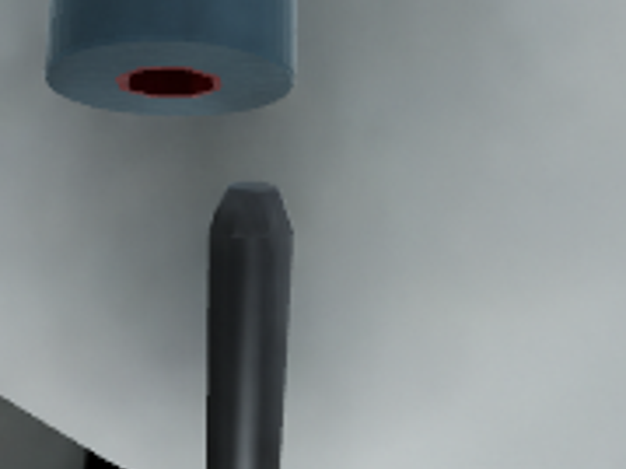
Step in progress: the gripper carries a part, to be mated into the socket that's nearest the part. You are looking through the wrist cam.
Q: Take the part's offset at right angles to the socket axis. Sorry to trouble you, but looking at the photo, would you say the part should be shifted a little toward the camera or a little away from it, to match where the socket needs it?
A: away

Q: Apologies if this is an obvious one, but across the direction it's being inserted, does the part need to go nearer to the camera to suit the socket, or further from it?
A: further

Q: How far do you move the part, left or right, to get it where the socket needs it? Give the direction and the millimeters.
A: 8.4 mm left

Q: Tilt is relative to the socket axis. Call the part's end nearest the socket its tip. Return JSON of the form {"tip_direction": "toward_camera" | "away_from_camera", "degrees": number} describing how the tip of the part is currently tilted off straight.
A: {"tip_direction": "toward_camera", "degrees": 24}

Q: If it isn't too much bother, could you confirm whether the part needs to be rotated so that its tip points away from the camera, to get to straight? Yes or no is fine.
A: Yes

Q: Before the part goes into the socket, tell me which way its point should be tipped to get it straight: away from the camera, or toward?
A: Away
